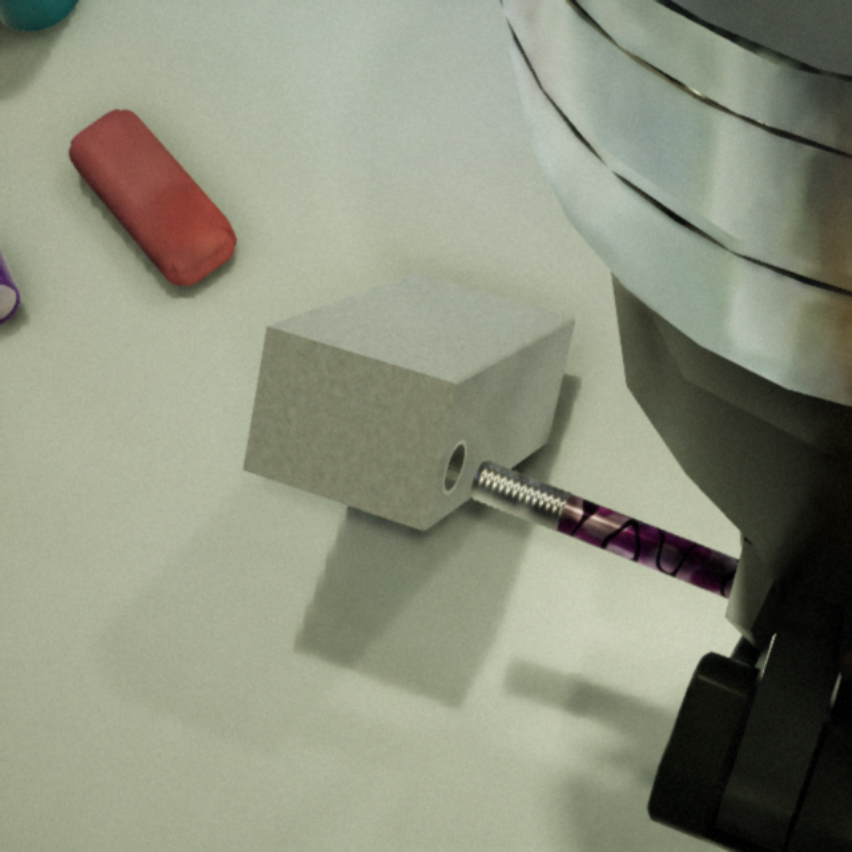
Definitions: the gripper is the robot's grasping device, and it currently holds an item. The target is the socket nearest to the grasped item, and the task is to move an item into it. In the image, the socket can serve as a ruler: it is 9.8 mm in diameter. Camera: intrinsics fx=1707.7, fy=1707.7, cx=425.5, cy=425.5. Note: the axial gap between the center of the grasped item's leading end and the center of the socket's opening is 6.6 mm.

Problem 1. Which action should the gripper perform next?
Tilt the item's rear end 4° up in the image and 7° closer to the camera, pivoting on its leading end. Move the item 1 mm up in the image and 5 mm farther from the camera. Then guide it straight in.
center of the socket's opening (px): (454, 467)
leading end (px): (477, 478)
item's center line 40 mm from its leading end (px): (667, 553)
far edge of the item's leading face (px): (480, 479)
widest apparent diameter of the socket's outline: 49 px
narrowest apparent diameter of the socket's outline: 14 px
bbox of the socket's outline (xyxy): [444, 444, 464, 490]
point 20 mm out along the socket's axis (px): (546, 497)
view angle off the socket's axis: 73°
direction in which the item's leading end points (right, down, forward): [-0.91, -0.36, 0.20]
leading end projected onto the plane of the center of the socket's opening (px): (446, 468)
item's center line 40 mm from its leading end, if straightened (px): (669, 540)
